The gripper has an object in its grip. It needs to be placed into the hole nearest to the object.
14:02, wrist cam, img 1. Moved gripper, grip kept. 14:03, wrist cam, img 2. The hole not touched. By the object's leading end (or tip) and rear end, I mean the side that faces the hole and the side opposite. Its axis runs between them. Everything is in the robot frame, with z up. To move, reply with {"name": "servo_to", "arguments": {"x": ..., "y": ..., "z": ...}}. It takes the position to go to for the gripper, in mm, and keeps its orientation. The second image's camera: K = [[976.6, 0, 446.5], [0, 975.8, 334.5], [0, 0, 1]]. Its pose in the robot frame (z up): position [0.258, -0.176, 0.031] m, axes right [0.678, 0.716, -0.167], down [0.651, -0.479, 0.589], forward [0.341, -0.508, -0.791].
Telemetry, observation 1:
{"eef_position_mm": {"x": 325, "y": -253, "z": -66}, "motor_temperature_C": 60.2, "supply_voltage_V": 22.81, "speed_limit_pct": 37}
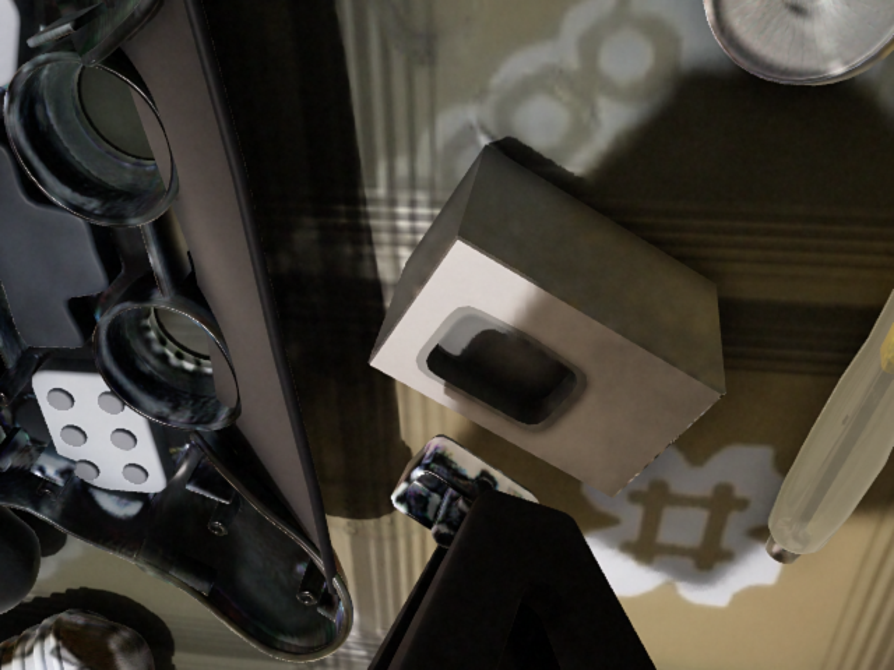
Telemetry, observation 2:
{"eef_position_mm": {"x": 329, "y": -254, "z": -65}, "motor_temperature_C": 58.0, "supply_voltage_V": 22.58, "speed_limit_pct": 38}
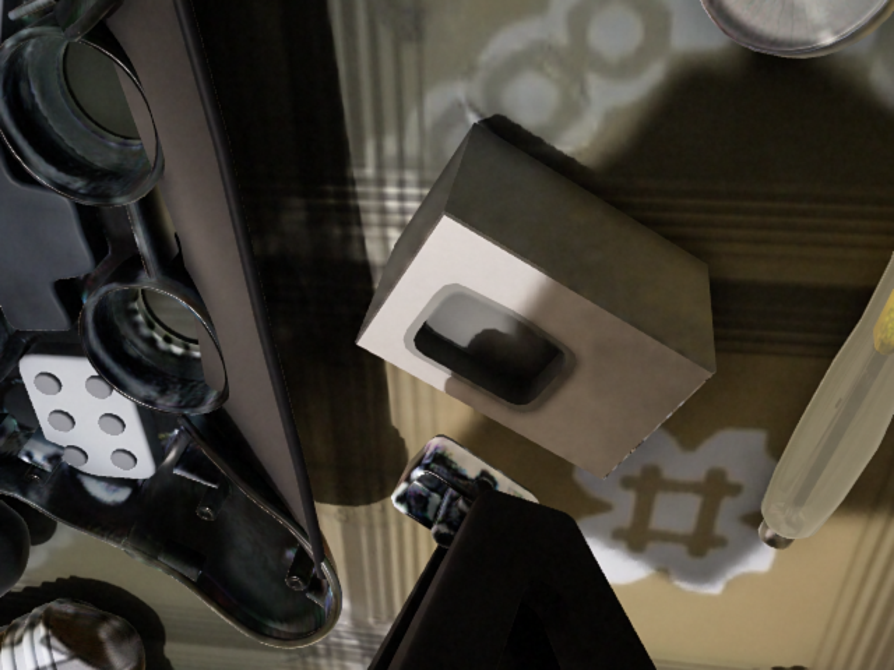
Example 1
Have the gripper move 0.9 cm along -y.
{"name": "servo_to", "arguments": {"x": 329, "y": -263, "z": -65}}
